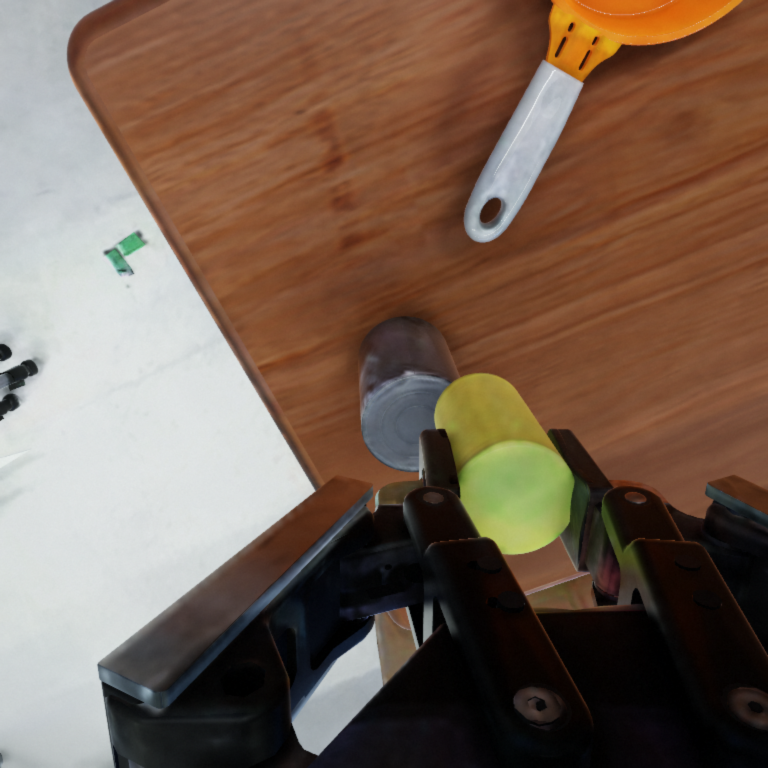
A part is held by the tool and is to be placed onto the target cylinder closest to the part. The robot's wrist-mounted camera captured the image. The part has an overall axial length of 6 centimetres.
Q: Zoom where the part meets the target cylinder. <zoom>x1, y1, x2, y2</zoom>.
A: <zoom>250, 250, 680, 680</zoom>
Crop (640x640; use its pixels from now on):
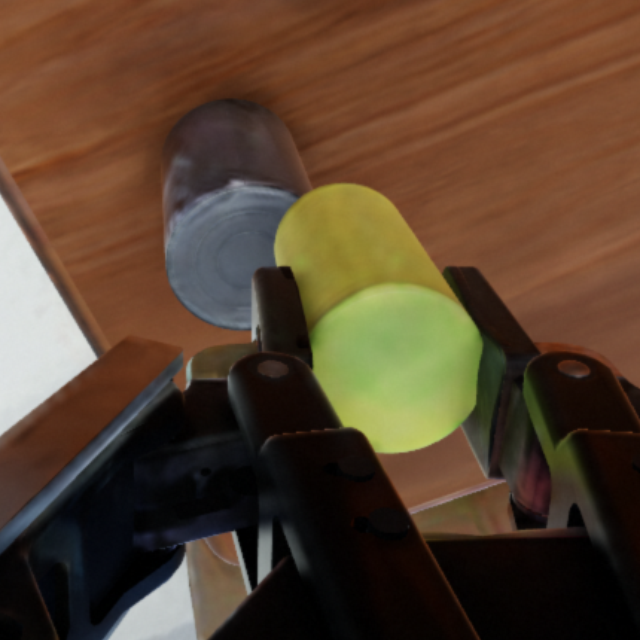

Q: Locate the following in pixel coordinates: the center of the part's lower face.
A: (340, 245)

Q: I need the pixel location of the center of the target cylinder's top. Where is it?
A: (250, 261)

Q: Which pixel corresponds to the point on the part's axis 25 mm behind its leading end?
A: (358, 288)

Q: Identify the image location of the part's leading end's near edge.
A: (323, 184)

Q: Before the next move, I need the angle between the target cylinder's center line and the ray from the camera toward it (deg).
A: 31.2

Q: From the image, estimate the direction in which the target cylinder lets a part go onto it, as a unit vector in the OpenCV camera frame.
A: [-0.06, -0.45, 0.89]

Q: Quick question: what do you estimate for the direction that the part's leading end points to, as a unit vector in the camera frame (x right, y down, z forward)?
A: [0.01, -0.29, 0.96]

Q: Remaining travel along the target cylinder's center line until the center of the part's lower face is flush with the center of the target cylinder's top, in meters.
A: 0.0241 m

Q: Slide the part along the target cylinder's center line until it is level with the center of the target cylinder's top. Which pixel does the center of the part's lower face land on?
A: (320, 197)

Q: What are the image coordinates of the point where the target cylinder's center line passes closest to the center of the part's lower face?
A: (261, 314)

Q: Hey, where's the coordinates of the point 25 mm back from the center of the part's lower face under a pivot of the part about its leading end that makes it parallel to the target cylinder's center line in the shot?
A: (365, 307)

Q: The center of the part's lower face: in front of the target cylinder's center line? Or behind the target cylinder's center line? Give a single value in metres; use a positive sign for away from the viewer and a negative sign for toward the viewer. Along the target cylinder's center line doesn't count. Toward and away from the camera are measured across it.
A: -0.0120

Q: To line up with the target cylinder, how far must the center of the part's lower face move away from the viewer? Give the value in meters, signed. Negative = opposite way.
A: +0.0120

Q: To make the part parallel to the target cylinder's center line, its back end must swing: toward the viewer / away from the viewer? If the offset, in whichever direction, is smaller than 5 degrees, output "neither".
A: away

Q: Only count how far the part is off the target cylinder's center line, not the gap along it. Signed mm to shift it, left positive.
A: 21.6 mm

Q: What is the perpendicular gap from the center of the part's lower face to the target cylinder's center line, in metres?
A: 0.0248
